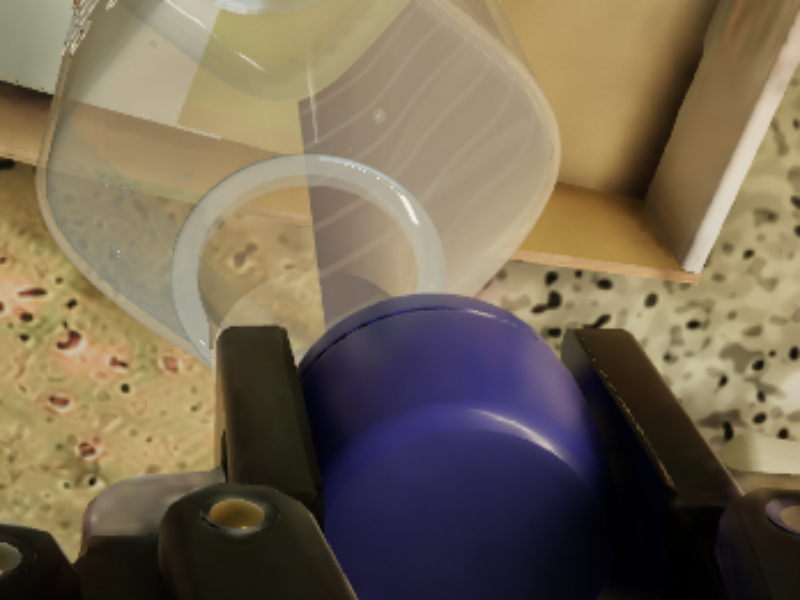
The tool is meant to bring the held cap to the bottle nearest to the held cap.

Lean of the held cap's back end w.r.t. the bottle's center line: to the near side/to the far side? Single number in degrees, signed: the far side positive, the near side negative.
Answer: -1

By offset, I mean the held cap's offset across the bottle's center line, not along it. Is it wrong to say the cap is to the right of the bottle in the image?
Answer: No

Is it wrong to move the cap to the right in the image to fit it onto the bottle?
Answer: Yes

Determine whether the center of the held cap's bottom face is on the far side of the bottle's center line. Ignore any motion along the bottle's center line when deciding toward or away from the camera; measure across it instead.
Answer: No

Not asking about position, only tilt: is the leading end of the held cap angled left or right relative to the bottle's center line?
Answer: Left

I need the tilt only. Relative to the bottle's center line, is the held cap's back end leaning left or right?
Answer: Right
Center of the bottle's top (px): (316, 362)
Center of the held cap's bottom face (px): (424, 416)
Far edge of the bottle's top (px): (331, 449)
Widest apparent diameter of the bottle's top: 211 px
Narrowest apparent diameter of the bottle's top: 177 px
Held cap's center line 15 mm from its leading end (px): (448, 505)
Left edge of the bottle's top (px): (212, 376)
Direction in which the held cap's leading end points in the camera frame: [0.02, -0.35, 0.94]
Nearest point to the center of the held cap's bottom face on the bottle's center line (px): (324, 441)
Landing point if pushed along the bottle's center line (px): (407, 338)
